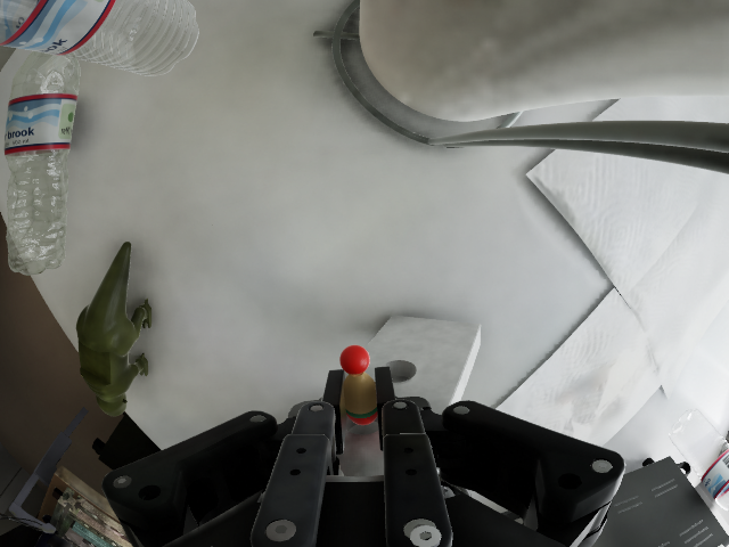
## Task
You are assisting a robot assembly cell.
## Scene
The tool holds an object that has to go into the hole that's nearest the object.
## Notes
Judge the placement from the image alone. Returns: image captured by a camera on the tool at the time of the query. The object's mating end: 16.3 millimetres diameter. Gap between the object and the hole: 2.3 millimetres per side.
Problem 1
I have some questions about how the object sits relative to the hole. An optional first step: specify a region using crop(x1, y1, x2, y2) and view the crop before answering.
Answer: crop(250, 330, 420, 500)
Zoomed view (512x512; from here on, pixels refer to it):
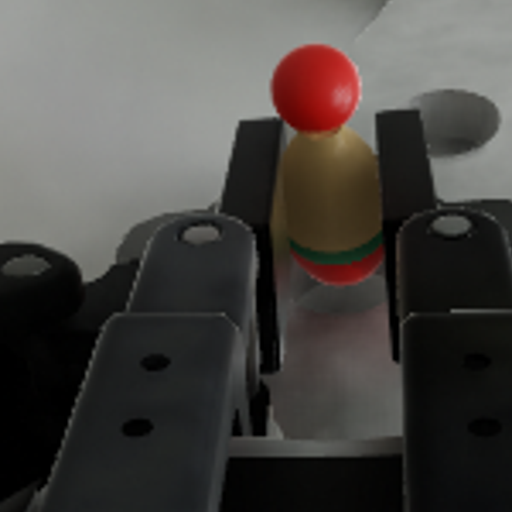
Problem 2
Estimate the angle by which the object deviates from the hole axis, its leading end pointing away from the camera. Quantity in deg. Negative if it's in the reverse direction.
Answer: 9
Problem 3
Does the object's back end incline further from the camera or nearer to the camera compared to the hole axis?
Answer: Nearer
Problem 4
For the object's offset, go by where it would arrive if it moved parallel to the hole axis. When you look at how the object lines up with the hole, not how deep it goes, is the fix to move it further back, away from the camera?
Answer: Yes
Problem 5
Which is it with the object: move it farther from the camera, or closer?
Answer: Move it farther from the camera, 3.5 mm.
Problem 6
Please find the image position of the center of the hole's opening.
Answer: (345, 266)
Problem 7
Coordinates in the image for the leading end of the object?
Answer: (342, 255)
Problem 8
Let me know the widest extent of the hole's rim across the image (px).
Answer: 134 px
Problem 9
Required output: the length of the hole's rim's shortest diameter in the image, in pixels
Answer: 90 px
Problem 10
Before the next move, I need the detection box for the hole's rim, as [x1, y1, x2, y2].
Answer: [279, 223, 412, 314]
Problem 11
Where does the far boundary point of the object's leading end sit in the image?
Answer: (337, 223)
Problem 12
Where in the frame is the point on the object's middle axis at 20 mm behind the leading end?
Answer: (327, 167)
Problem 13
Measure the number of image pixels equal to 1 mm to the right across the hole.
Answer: 6.4
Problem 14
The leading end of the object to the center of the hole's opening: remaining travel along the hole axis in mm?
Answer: 5.7 mm
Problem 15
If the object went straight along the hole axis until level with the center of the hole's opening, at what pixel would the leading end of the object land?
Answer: (347, 281)
